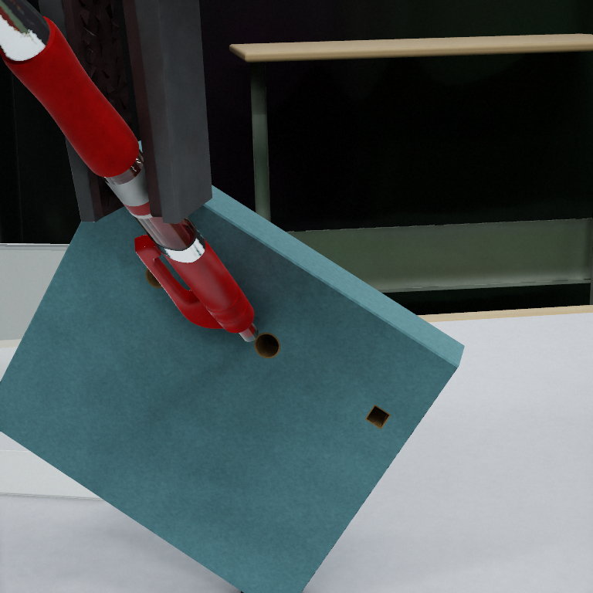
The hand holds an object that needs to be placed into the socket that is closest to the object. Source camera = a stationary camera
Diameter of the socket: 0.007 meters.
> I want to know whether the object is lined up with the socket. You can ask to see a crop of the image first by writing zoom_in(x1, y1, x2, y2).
zoom_in(190, 290, 320, 420)
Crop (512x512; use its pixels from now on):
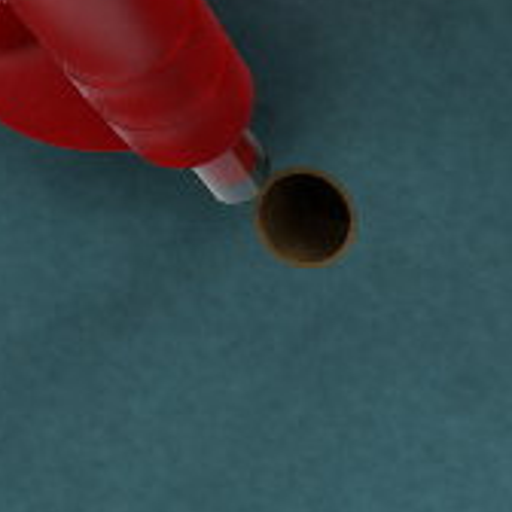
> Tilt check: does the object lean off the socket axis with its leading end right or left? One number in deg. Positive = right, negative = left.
5
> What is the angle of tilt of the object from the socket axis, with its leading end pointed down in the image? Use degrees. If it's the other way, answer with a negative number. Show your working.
Leading end at (242, 177)
20 mm back along its center line: (156, 62)
If it were straight, that would be at (162, 263)
The difference has a component of 177.8 px up in the image
At about 13.65 px/mm, that's 177.8 / 13.65 = 13.0 mm
Its rear end leans asin(13.0 / 20) = 41° that way, so its leading end points down in the image
So: 41
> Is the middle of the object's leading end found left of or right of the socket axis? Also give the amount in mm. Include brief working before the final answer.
Leading end at (242, 177), socket at (304, 218)
Gap along the axis ≈ 1.6 mm
Pushed straight in, it lands at (248, 171)
Its miss has a component of 56.3 px left
Scale that way ≈ 12.97 px/mm
Offset = 56.3 / 12.97 = 4.3 mm
So: left, 4.3 mm
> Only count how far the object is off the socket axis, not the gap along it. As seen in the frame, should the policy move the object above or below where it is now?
Below
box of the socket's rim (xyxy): [259, 173, 349, 262]
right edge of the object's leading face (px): (275, 179)
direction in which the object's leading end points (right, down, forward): [0.26, 0.43, 0.86]
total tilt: 41°
